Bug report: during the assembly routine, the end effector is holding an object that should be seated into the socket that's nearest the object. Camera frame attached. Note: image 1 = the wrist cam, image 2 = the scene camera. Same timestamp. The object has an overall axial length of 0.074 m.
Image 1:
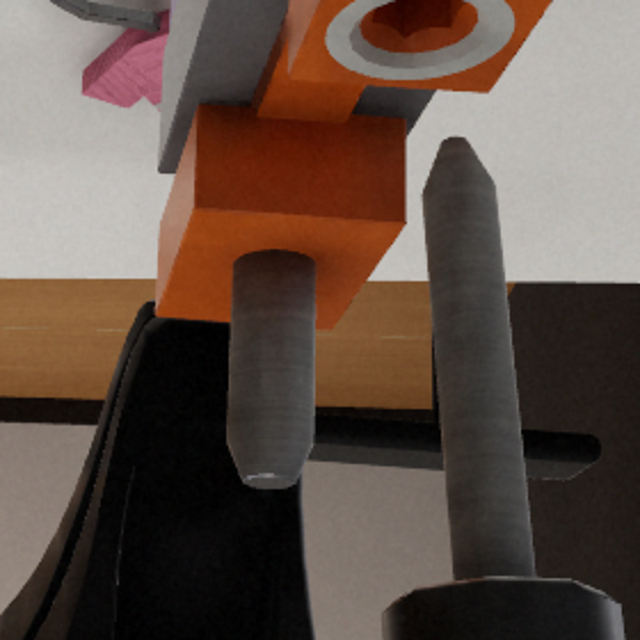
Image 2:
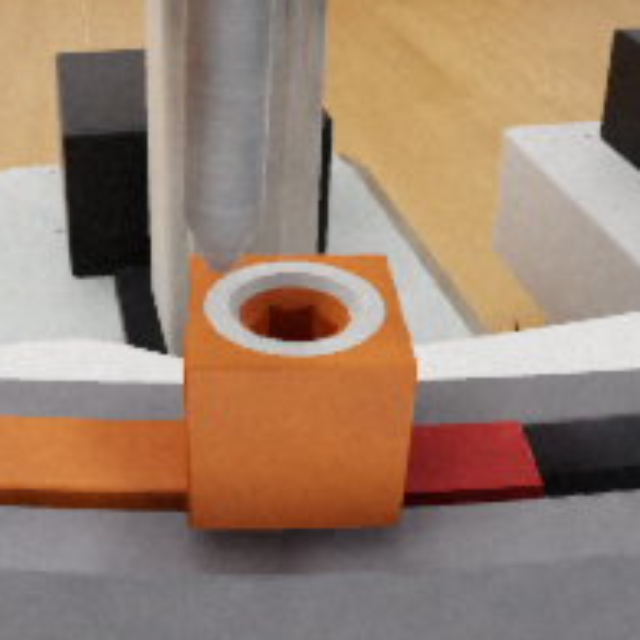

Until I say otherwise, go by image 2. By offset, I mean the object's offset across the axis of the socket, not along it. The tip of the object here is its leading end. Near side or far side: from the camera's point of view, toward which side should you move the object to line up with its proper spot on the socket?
Far side
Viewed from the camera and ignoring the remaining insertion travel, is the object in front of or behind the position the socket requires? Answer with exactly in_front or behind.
in_front
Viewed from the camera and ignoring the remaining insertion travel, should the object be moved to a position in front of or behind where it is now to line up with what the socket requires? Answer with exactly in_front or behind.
behind
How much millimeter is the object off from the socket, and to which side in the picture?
5.9 mm to the left
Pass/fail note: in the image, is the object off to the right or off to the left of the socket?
Off to the left
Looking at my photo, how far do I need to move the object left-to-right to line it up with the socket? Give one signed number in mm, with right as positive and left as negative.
+5.9 mm
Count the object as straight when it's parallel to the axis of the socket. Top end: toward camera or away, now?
toward
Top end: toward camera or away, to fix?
away
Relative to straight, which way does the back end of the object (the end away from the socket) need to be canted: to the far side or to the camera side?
Far side
